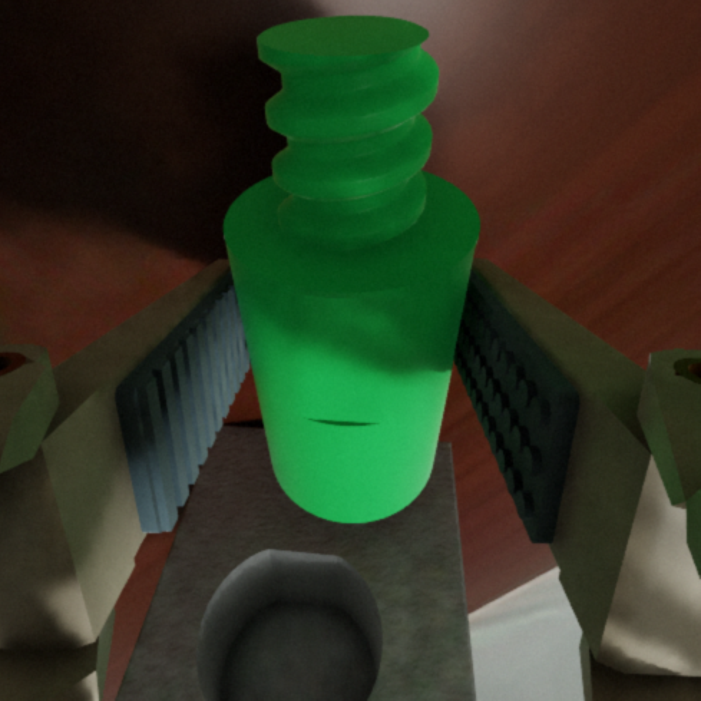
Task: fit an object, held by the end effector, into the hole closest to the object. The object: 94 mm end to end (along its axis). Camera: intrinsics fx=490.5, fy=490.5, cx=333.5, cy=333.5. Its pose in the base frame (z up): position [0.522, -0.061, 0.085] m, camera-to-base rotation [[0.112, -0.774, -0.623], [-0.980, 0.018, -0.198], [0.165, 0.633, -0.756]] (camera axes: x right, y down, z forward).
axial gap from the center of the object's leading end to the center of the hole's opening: 3.48 cm
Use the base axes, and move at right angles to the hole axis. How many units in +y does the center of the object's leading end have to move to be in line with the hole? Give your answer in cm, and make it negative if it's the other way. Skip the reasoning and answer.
2.12
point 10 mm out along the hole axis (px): (287, 618)
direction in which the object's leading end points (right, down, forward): [0.03, 0.73, 0.68]
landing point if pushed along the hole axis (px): (350, 515)
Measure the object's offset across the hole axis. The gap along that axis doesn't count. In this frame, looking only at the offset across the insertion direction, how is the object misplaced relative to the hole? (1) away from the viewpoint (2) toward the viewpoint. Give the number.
1
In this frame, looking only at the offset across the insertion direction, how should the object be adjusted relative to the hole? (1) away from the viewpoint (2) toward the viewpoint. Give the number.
2
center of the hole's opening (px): (290, 633)
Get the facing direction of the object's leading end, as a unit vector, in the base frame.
[-0.99, -0.15, -0.05]
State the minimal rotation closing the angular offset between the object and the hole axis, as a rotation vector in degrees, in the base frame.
[0, 3, -1]
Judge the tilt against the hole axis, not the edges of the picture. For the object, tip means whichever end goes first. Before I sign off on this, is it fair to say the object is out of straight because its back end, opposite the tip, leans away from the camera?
No
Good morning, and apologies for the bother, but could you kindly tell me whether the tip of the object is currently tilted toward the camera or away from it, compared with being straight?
Away
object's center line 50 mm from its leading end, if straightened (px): (354, 285)
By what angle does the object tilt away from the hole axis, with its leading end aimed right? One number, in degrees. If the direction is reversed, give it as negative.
1
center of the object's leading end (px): (351, 445)
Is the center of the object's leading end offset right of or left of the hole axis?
right
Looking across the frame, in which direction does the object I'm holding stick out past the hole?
To the right.
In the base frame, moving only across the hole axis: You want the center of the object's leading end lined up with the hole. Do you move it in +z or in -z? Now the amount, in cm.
+z, 2.92 cm
